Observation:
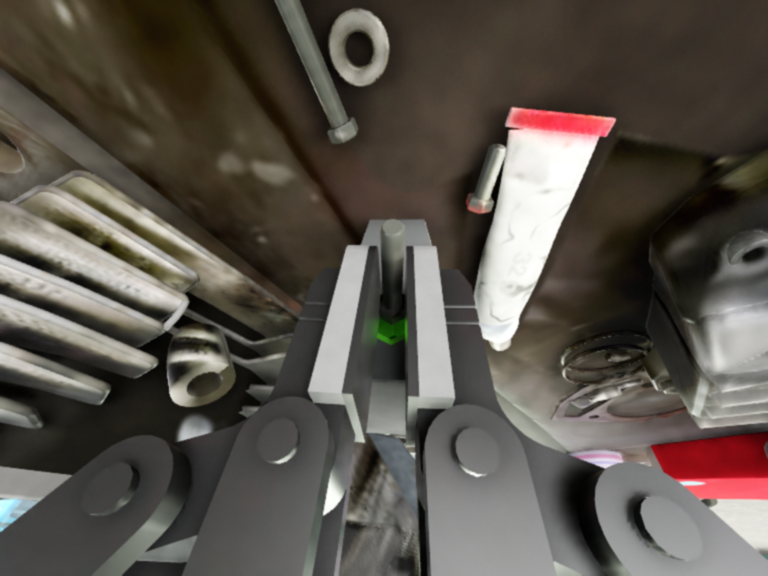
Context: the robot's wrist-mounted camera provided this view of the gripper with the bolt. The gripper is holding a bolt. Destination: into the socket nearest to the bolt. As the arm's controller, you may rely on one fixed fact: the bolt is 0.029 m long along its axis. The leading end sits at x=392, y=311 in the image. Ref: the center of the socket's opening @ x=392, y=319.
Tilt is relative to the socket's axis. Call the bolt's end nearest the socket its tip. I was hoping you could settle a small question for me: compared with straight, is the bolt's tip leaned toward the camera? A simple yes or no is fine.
No

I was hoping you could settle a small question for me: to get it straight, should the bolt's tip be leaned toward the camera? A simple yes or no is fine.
Yes
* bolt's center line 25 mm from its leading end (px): x=390, y=245
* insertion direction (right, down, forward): [0.04, 0.68, 0.74]
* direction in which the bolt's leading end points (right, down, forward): [0.04, 0.61, 0.79]
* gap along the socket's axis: 0.9 mm
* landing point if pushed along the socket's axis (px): x=392, y=313
